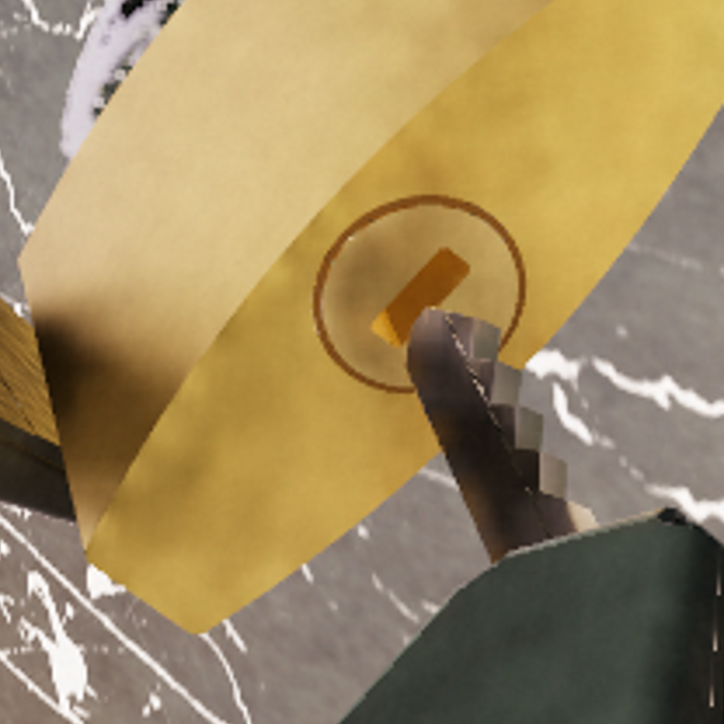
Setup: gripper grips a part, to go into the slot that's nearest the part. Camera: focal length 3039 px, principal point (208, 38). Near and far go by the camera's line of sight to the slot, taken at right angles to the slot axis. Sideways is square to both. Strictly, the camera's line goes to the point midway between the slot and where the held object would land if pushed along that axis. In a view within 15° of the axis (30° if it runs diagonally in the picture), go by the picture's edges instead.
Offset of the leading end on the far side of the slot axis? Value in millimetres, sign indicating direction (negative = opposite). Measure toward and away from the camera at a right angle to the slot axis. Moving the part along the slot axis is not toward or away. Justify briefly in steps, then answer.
Leading end at (429, 323), slot at (420, 297)
Gap along the axis ≈ 10.8 mm
Pushed straight in, it lands at (383, 237)
Its miss has a component of 70.5 px nearer to the camera
Scale that way ≈ 16.37 px/mm
Offset = 70.5 / 16.37 = 4.3 mm
=> -4.3
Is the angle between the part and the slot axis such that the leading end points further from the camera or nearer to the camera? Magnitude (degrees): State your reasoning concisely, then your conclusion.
Leading end at (429, 323)
10 mm back along its center line: (487, 445)
If it were straight, that would be at (476, 414)
The difference has a component of 34.5 px further from the camera
At about 18.11 px/mm, that's 34.5 / 18.11 = 1.9 mm
Its tail end leans asin(1.9 / 10) = 11° that way, so its leading end points nearer to the camera
=> Nearer, 11°
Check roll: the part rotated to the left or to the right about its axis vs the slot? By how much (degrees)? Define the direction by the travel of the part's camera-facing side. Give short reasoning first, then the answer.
Across its leading end, its midline runs from (410, 349) to (447, 297)
Matched to the slot, that would run from (405, 347) to (452, 300)
So it's rolled about 11° to the left
=> Left, 11°
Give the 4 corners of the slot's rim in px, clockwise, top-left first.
(442, 243), (474, 267), (399, 350), (367, 327)
